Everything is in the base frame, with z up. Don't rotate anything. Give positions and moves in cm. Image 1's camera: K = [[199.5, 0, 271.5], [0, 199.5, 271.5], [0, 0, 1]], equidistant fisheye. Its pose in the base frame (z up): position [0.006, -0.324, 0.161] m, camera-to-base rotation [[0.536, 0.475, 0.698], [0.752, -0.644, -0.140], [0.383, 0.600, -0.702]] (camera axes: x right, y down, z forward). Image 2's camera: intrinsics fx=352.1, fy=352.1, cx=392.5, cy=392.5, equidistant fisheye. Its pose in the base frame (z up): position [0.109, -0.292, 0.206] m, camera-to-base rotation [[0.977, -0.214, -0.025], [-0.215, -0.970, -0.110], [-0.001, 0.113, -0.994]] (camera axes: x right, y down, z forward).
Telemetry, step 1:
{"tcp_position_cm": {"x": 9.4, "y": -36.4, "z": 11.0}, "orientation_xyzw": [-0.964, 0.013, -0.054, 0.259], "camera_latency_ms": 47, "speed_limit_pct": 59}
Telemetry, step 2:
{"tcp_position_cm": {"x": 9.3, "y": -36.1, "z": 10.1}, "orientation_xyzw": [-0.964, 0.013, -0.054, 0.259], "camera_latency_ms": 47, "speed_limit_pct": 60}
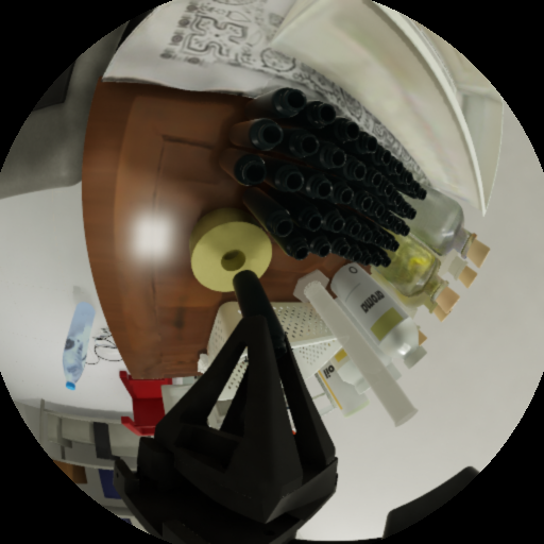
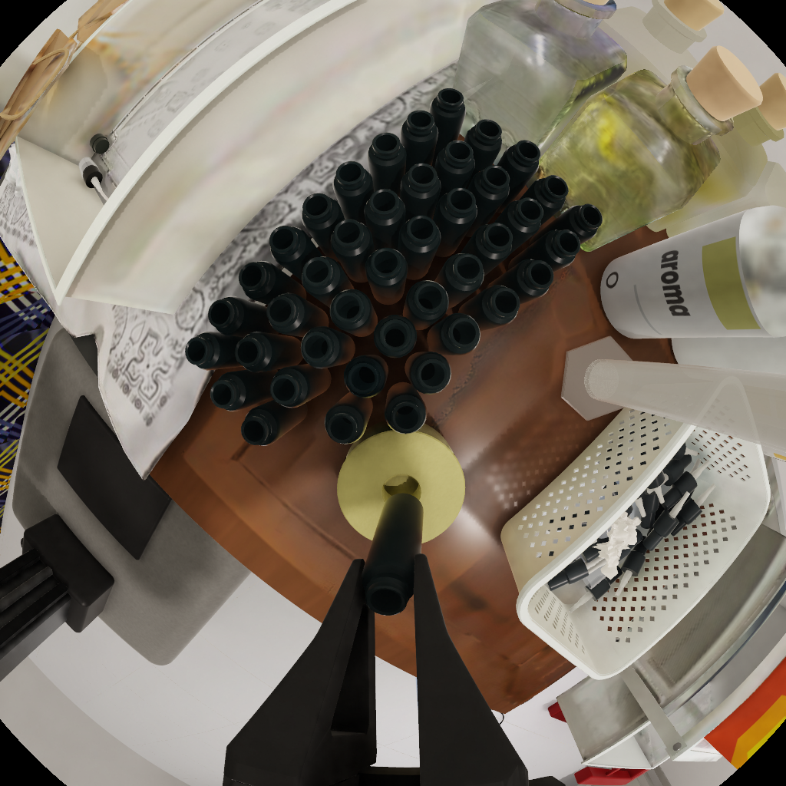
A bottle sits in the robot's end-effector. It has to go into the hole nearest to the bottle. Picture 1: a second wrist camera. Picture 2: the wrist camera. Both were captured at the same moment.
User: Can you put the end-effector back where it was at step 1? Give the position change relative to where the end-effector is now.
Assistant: {"x": 0.1, "y": -0.3, "z": 0.9}

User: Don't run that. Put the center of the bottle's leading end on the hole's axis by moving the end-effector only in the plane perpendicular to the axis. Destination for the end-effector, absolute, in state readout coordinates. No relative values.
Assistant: {"x": 9.2, "y": -36.3, "z": 10.1}

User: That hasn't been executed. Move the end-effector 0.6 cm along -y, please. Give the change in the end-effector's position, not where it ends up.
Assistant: {"x": 0.0, "y": -0.6, "z": 0.0}
